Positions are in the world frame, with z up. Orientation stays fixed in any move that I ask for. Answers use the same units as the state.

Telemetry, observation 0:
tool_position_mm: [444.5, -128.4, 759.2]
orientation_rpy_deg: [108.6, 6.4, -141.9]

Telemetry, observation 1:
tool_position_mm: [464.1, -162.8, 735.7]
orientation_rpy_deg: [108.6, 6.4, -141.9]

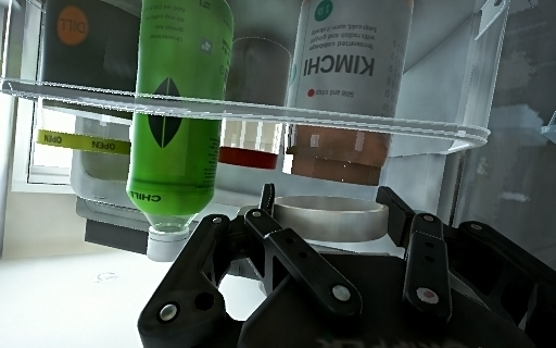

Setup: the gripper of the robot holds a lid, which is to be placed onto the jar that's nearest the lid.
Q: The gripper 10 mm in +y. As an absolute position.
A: [464.1, -152.8, 735.7]
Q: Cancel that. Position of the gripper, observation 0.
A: [444.5, -128.4, 759.2]
